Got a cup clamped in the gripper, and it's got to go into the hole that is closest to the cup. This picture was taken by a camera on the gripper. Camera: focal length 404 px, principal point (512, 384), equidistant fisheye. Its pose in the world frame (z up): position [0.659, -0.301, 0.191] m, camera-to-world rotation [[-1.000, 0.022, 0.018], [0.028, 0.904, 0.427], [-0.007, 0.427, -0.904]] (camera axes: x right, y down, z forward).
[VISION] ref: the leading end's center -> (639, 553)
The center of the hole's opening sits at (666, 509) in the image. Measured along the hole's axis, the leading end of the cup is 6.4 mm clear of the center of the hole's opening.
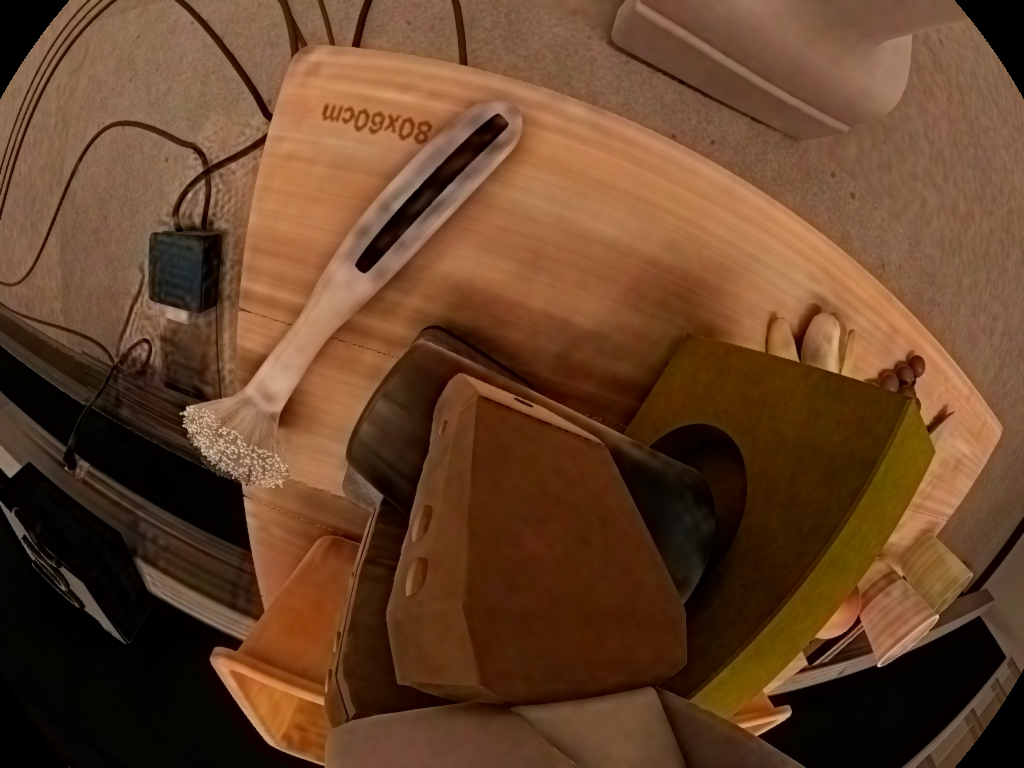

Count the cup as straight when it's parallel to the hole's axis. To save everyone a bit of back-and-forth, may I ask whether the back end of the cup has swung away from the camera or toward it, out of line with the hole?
Away

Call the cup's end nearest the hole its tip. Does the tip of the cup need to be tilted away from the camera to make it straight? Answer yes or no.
yes

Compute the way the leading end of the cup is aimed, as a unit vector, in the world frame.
[-0.83, 0.55, 0.14]

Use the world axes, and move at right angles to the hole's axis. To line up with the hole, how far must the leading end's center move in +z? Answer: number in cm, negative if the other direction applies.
-1.45

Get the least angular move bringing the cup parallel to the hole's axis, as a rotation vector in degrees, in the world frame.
[-4, -6, -1]

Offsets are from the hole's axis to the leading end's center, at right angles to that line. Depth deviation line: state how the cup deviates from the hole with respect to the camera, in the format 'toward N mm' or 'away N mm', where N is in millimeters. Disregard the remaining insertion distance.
toward 4.9 mm

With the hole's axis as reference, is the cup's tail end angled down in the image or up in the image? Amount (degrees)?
up, 3 degrees

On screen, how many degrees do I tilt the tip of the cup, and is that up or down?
3°, up
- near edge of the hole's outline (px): (736, 534)
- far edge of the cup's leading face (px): (600, 530)
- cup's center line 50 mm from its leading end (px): (528, 492)
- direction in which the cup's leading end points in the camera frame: [0.84, 0.53, 0.10]
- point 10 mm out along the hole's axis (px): (649, 500)
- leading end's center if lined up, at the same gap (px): (655, 503)
